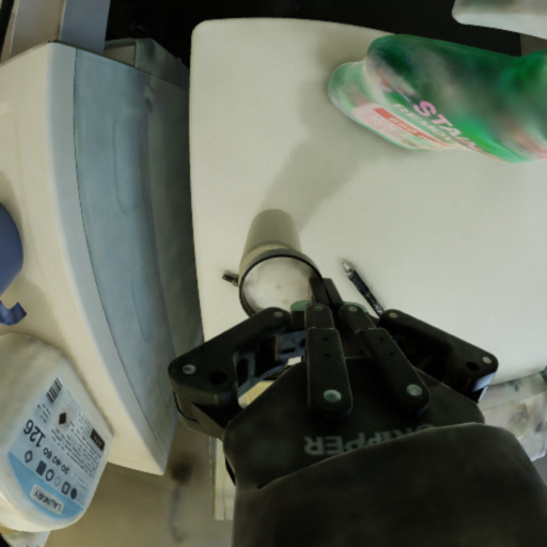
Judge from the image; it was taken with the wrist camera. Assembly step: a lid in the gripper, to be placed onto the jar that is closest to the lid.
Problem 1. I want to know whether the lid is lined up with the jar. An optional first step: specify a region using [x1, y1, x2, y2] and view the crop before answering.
[210, 220, 350, 360]
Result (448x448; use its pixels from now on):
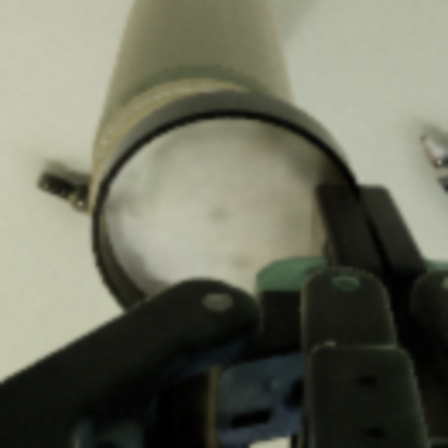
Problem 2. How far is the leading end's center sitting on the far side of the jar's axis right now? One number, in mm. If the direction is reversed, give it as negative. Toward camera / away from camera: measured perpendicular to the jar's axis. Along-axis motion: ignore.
-1.7
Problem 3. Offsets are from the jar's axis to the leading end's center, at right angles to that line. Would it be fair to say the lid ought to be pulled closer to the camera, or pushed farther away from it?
pushed
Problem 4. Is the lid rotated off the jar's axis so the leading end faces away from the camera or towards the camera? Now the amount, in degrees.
away, 6°
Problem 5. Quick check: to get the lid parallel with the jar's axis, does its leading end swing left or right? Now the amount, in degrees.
0°
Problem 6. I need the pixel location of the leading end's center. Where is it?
x=228, y=211
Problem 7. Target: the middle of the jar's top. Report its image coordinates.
x=197, y=212
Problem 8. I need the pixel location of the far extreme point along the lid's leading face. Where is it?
x=229, y=322
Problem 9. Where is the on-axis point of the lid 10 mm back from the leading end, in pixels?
x=230, y=233
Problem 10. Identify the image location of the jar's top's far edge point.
x=200, y=300
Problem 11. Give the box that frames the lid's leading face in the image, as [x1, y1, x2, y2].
[98, 88, 357, 320]
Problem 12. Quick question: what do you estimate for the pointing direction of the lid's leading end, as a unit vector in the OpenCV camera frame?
[0.00, -0.38, 0.93]
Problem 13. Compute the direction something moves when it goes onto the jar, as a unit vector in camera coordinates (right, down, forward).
[0.00, -0.47, 0.88]
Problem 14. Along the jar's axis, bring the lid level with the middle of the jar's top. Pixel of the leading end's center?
x=228, y=203
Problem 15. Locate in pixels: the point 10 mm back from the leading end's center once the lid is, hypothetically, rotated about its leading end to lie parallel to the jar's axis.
x=230, y=238
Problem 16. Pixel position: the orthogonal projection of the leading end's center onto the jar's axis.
x=197, y=219
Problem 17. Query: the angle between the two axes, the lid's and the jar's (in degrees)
6°
